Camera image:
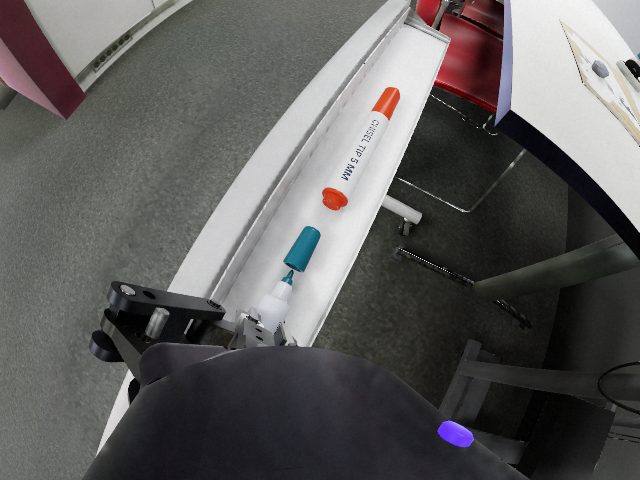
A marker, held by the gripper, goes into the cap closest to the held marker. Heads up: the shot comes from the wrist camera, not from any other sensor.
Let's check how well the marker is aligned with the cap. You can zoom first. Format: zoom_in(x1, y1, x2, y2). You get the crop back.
zoom_in(220, 230, 320, 330)
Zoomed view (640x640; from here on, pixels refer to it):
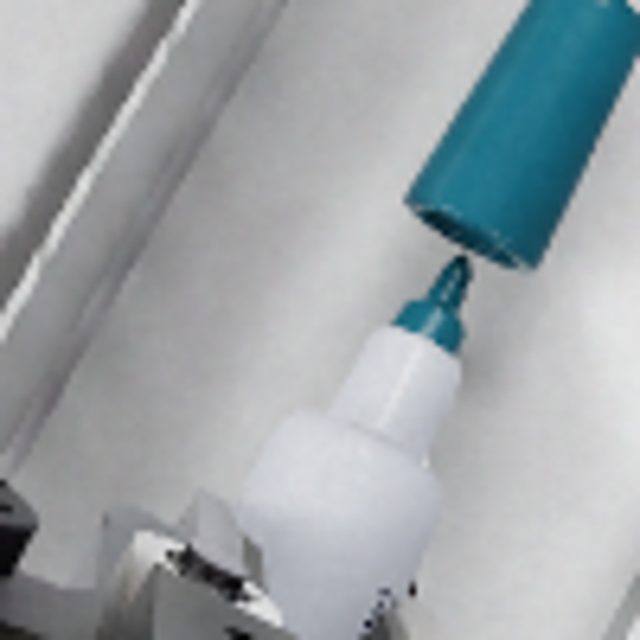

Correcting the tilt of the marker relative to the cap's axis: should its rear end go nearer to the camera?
no
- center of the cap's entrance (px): [467, 239]
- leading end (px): [467, 252]
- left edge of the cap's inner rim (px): [418, 212]
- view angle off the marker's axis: 67°
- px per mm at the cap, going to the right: 9.6
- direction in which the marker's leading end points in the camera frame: [0.37, -0.78, 0.50]
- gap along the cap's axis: 1.2 mm
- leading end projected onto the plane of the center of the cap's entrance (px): [473, 242]
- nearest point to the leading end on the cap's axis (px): [462, 249]
